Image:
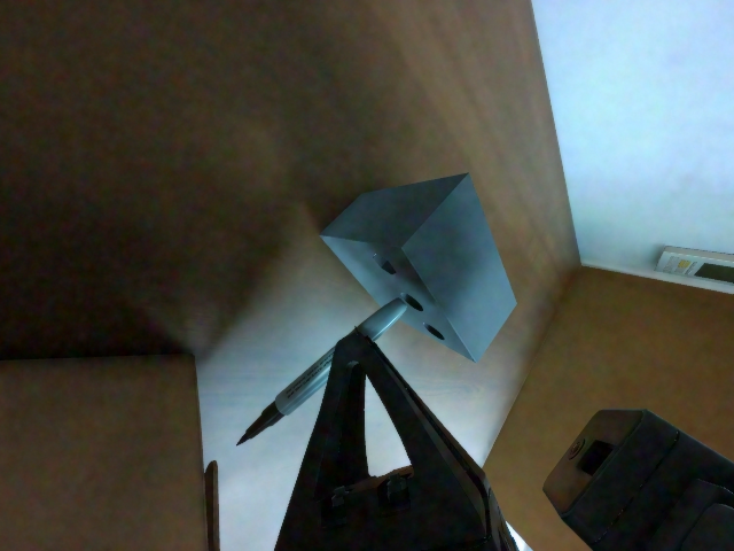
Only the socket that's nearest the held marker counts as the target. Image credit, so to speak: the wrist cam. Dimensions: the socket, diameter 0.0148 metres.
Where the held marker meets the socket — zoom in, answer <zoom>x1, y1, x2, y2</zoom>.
<zoom>330, 240, 450, 360</zoom>
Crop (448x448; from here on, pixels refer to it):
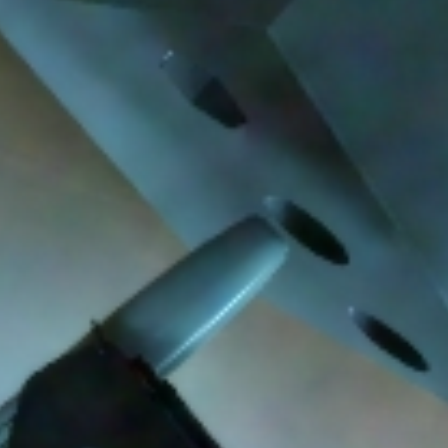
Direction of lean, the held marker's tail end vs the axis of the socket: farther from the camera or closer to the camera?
farther
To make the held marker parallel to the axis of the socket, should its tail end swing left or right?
right
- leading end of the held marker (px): (274, 229)
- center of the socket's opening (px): (306, 230)
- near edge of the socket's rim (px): (316, 219)
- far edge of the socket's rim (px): (297, 240)
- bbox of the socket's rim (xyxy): [265, 195, 349, 265]
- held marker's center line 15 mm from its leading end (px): (196, 296)
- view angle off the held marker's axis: 89 deg
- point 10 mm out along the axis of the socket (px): (262, 282)
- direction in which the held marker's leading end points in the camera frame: [0.75, -0.66, -0.03]
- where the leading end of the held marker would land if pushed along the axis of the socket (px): (286, 215)
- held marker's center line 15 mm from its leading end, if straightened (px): (208, 308)
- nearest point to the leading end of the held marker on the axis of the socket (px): (294, 244)
